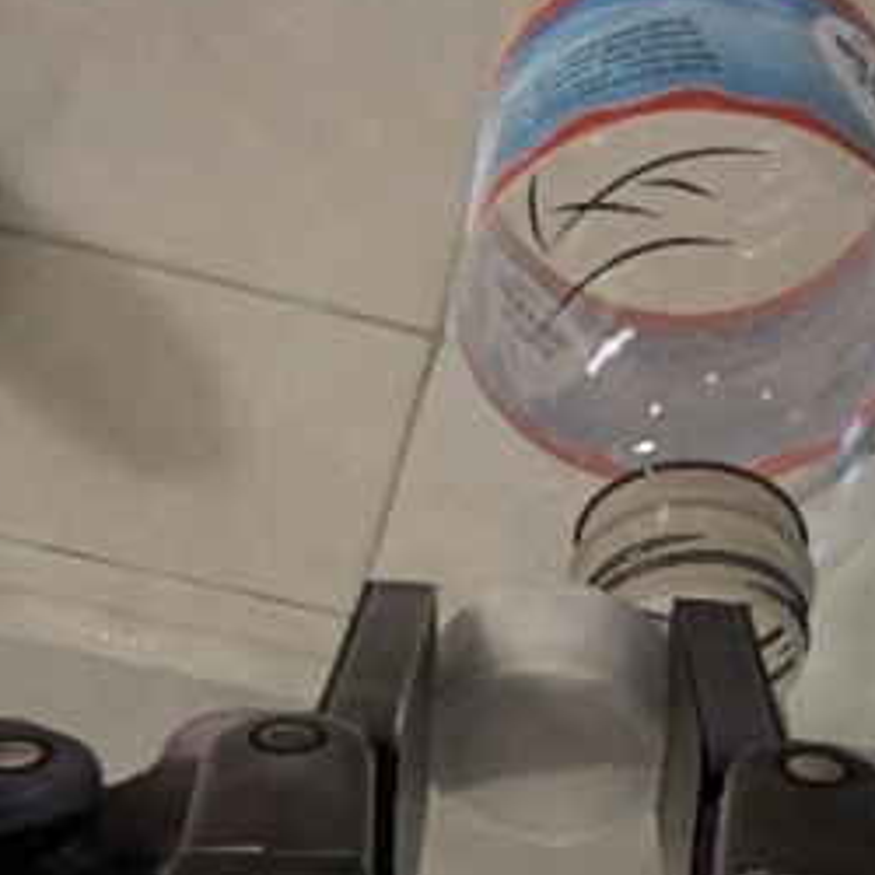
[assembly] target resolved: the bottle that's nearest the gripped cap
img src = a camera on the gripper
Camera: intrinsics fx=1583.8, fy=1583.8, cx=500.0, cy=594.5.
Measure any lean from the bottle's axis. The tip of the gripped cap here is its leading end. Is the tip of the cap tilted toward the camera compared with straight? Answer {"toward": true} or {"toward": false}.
{"toward": false}
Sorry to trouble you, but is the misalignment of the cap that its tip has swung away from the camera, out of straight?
Yes
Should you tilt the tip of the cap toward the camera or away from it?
toward
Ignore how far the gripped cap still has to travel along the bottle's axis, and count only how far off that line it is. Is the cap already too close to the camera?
Yes
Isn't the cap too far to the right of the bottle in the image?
No
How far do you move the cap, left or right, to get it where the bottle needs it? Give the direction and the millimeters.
14.0 mm right
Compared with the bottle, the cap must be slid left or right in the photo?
Right
